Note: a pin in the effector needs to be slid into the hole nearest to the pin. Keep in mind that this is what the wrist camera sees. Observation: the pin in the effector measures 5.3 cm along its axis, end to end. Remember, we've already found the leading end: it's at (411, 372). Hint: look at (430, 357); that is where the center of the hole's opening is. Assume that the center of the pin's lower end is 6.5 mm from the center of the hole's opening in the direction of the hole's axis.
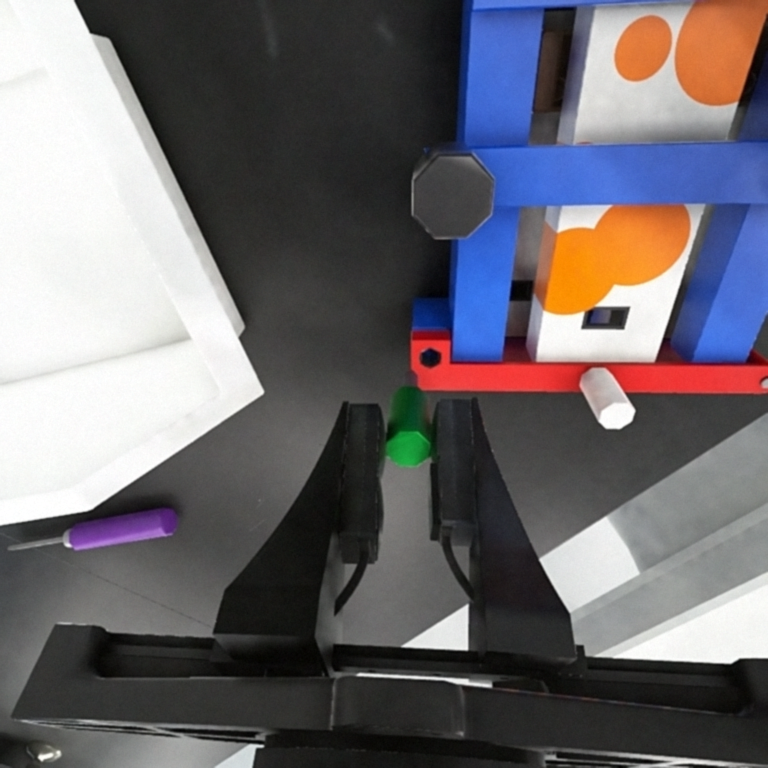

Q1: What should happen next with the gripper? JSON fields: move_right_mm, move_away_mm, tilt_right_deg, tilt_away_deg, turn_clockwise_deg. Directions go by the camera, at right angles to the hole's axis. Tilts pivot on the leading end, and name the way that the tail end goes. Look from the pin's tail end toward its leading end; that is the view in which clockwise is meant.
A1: {"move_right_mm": 7.8, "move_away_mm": -3.2, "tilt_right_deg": 0, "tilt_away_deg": 4, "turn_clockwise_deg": 0}
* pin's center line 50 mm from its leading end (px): (408, 444)
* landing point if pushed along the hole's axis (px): (411, 364)
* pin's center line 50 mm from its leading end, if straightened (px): (407, 452)
